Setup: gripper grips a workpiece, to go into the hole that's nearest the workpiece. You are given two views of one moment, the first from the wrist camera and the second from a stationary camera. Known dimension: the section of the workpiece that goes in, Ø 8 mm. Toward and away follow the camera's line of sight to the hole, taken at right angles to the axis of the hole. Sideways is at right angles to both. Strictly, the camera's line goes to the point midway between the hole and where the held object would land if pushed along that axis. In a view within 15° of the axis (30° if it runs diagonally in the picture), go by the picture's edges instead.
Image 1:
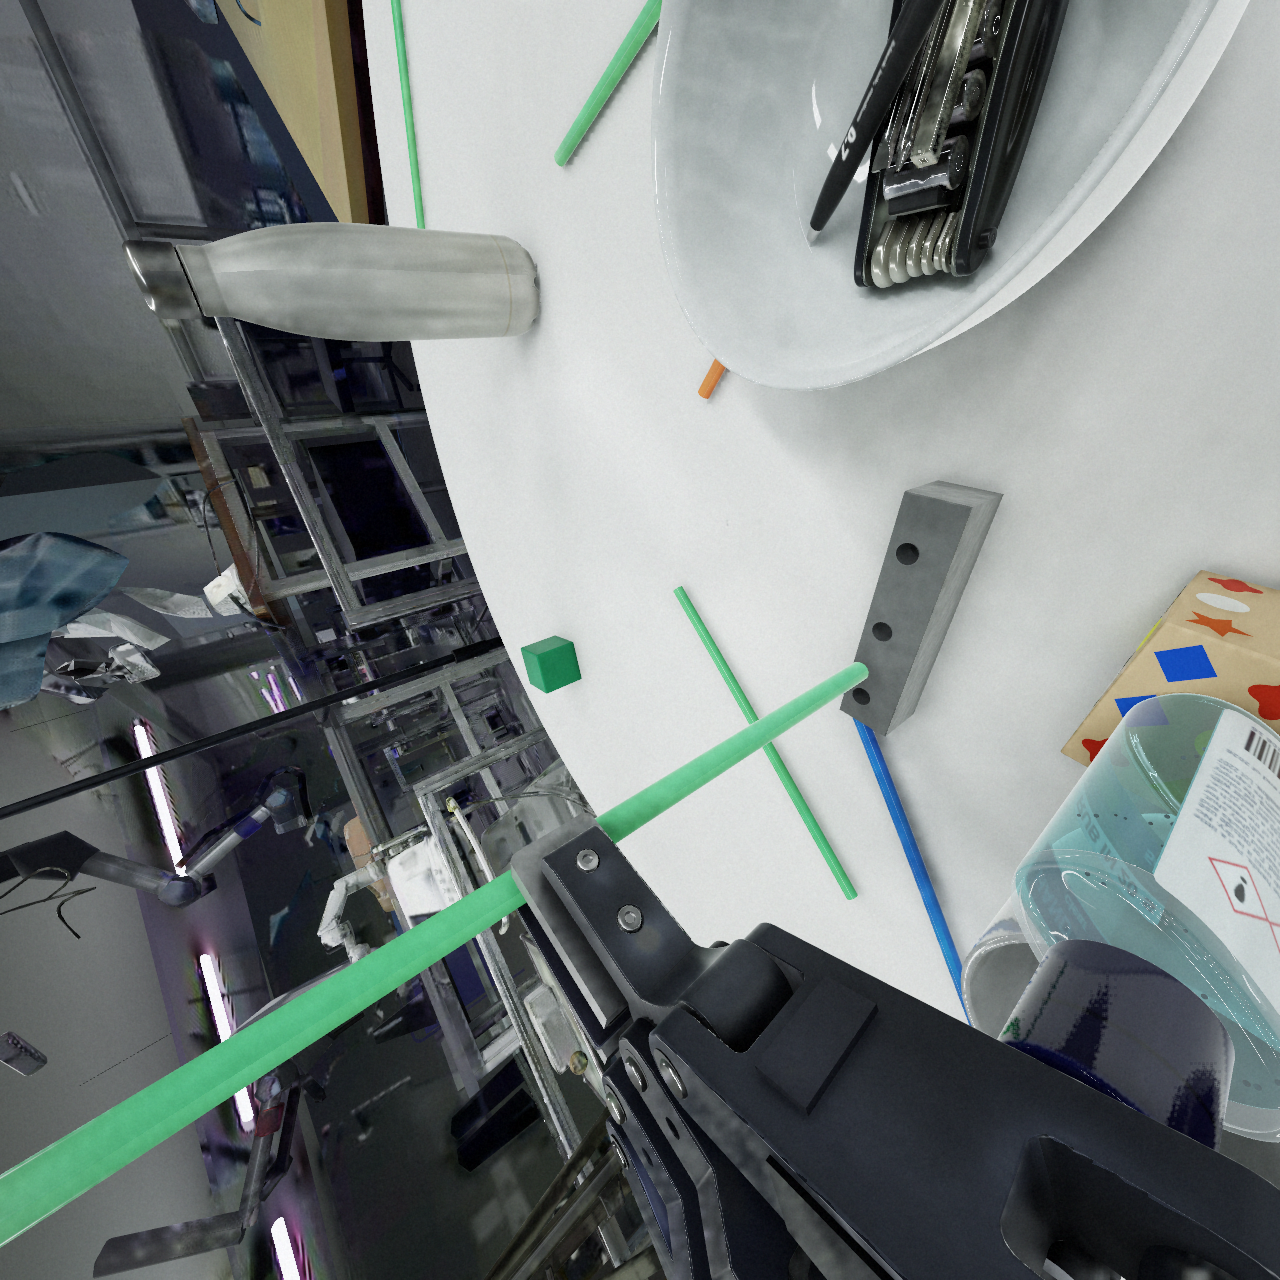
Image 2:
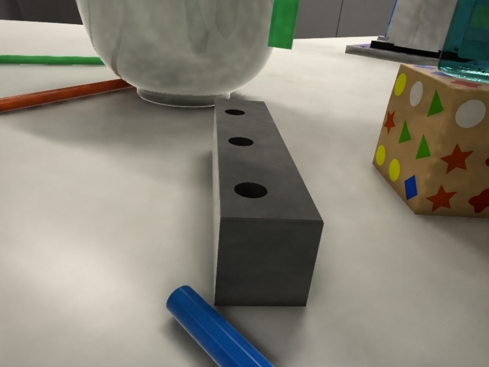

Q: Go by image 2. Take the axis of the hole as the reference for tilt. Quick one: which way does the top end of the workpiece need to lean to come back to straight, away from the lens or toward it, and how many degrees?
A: Toward the lens, 4.9°

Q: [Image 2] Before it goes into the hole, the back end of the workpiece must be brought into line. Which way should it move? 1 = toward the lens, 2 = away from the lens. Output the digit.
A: 1

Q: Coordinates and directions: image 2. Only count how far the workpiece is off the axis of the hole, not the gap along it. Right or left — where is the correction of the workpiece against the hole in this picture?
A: Left
